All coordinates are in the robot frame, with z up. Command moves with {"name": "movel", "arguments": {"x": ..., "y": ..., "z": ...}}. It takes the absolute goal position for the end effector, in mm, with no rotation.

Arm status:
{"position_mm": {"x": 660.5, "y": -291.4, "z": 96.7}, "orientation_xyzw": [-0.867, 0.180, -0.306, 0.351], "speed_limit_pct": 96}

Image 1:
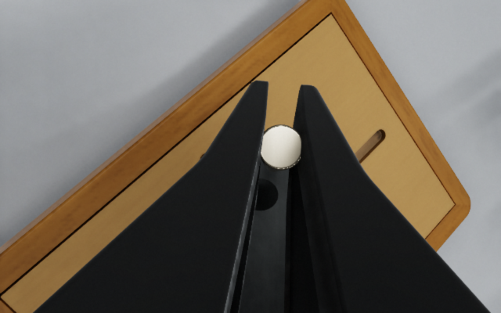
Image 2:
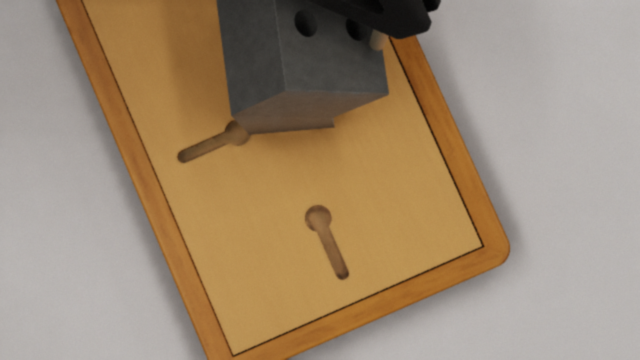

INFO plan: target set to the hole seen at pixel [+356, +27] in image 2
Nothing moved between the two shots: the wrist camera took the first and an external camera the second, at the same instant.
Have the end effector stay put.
{"name": "movel", "arguments": {"x": 660.5, "y": -291.4, "z": 96.7}}
